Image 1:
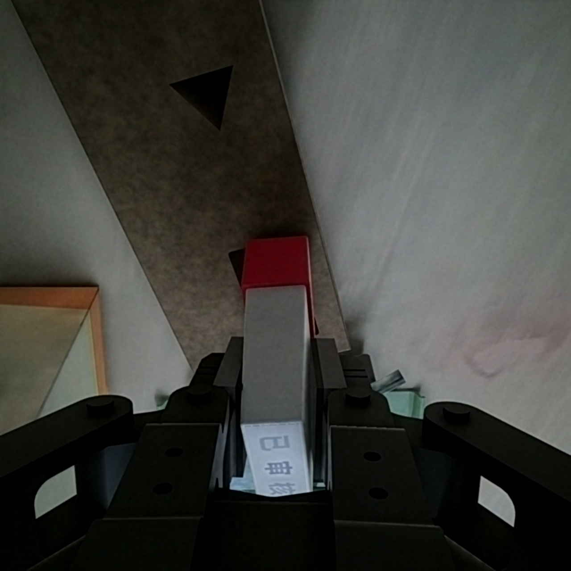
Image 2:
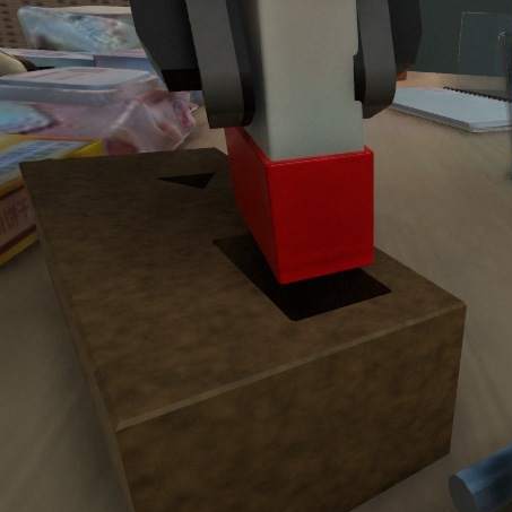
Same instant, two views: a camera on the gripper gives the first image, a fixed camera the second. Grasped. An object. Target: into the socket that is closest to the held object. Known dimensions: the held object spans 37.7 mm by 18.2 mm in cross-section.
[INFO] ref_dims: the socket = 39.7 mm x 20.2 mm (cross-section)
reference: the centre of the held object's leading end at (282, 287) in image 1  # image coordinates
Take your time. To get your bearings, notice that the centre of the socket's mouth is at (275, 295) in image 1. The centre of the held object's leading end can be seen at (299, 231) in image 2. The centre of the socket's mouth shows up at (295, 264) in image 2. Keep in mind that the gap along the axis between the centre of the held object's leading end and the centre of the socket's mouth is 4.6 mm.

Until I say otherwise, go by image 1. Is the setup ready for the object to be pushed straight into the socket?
Not yet. Swing the object's tail end 4° right and 5° towards the camera, pivoting on its leading end. Turn it 10° counterclockwise, as seen from its tail end. Move the object 2.4 mm left and 6.0 mm away from the camera. Then slide it straight in.
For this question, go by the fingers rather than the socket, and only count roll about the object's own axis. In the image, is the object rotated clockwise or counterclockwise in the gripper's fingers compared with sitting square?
counterclockwise
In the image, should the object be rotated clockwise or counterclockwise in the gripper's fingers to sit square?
clockwise
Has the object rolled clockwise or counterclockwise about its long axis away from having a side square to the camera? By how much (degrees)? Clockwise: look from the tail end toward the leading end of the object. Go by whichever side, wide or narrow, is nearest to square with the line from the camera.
counterclockwise, 6°
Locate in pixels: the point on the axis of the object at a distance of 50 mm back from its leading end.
(280, 415)
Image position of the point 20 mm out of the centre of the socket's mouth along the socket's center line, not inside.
(278, 333)
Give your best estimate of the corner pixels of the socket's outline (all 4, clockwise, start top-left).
(227, 252), (290, 236), (319, 334), (263, 347)
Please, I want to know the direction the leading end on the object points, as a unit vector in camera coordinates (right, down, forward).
[0.01, -0.62, 0.79]
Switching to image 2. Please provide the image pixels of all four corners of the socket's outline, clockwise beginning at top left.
(210, 240), (297, 224), (393, 291), (292, 322)
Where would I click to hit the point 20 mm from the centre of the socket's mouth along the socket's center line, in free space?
(291, 165)
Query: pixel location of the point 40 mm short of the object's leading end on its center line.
(279, 18)
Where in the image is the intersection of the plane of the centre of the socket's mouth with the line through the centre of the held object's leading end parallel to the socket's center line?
(299, 251)
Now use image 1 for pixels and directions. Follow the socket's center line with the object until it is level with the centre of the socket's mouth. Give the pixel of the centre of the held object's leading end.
(282, 279)
